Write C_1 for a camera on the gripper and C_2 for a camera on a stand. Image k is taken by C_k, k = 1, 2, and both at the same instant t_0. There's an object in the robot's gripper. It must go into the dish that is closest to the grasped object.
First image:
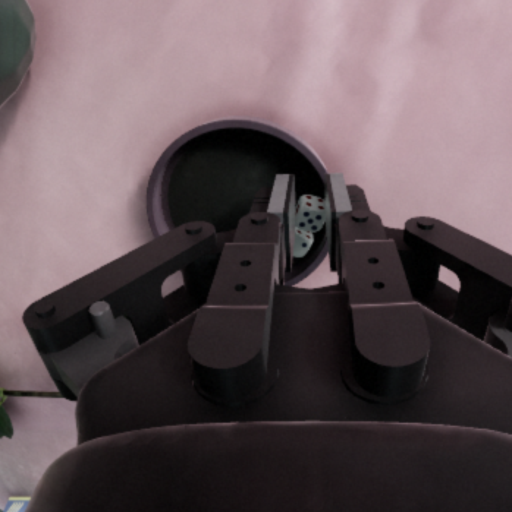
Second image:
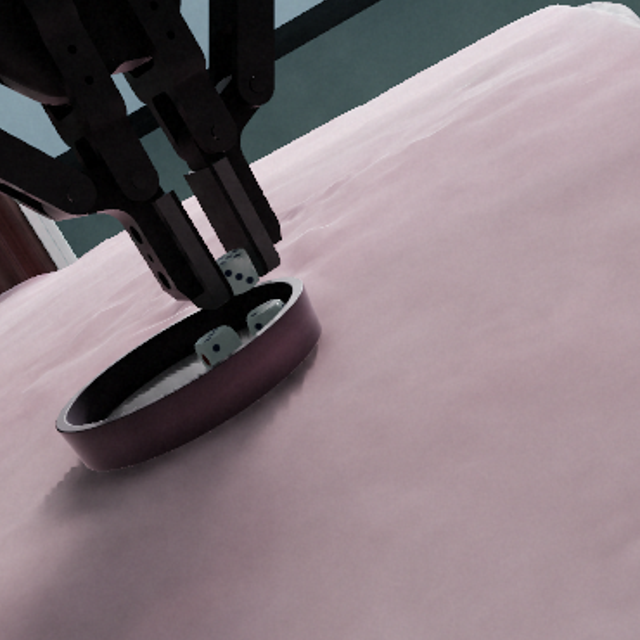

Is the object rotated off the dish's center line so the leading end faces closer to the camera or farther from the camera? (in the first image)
closer
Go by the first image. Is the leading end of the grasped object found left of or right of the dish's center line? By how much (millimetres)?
28 mm right
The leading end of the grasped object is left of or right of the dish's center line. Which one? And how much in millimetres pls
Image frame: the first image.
28 mm right
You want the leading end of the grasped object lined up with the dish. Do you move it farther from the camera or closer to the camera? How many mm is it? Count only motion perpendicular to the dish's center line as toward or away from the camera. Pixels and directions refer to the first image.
12 mm farther
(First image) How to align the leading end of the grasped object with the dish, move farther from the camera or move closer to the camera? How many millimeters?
12 mm farther
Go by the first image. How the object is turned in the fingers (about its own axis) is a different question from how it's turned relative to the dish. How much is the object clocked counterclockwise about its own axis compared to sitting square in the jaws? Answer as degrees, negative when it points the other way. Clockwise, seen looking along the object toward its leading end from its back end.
-20
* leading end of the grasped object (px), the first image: [310, 205]
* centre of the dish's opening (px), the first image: [239, 216]
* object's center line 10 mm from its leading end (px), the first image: [310, 220]
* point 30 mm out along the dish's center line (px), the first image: [226, 253]
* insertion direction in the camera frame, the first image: [0.02, -0.31, 0.95]
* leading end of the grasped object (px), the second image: [243, 286]
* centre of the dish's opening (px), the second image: [178, 350]
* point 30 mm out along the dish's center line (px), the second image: [125, 262]
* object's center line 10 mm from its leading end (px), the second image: [229, 259]
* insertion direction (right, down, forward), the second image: [0.48, 0.84, 0.25]
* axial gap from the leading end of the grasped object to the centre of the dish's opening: 4 mm
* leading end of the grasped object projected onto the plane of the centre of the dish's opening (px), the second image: [249, 296]
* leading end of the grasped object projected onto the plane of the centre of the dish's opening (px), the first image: [310, 202]
